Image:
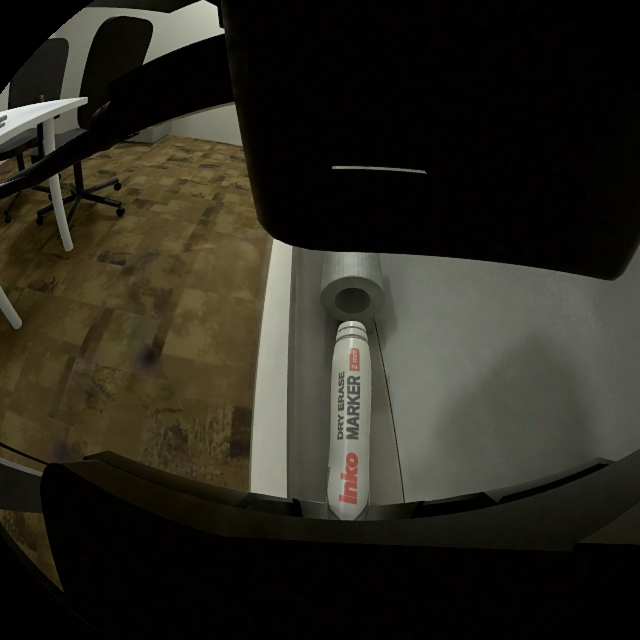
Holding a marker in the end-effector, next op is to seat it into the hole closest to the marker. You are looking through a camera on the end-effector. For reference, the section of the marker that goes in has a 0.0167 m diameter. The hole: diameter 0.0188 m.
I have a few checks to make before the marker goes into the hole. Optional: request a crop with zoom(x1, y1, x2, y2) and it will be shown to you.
zoom(240, 250, 450, 460)
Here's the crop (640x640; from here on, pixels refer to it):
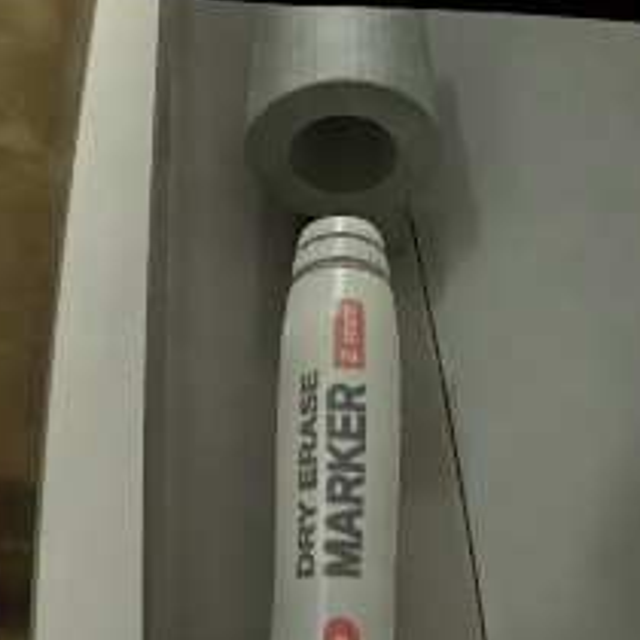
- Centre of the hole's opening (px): (343, 156)
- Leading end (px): (340, 241)
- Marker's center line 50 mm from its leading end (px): (335, 561)
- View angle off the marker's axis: 53 degrees
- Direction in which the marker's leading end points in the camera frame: [0.07, -0.77, 0.63]
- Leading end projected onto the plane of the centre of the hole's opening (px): (340, 153)
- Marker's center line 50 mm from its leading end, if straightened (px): (336, 556)
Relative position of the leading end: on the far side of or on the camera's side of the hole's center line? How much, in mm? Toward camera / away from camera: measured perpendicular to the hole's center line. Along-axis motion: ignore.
Camera's side, 1 mm
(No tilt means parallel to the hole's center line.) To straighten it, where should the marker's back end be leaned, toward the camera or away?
It should be leaned toward the camera.
